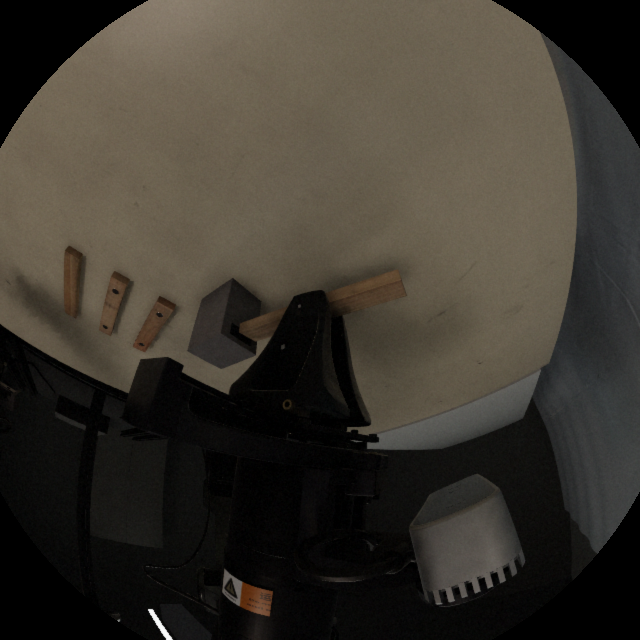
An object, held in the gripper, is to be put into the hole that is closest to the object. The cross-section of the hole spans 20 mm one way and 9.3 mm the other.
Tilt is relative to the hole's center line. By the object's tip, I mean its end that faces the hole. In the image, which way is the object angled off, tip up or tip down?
Tip up

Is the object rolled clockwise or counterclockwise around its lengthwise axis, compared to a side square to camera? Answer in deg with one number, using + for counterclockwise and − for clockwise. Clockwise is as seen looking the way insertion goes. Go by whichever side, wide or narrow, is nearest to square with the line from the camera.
-34

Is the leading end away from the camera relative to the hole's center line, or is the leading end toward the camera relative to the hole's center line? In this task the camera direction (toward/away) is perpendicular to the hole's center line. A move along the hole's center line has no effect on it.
away

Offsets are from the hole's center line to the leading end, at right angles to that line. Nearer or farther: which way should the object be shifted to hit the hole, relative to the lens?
Nearer

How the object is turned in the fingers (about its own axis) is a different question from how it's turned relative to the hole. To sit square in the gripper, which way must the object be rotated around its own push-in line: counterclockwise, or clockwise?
It must be rotated clockwise, by 6 degrees.

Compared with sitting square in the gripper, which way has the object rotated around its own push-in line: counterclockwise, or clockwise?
It has rotated counterclockwise, by 6 degrees.

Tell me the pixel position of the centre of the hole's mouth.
(241, 334)

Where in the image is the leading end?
(247, 332)

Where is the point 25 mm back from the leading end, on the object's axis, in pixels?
(276, 323)

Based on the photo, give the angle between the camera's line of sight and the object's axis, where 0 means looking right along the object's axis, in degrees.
52°

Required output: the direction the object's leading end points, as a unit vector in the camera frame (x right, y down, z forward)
[-0.89, 0.27, 0.36]

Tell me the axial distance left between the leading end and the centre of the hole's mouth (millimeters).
1.8 mm

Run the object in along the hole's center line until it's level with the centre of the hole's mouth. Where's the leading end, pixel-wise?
(246, 333)

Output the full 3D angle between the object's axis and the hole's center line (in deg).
6°
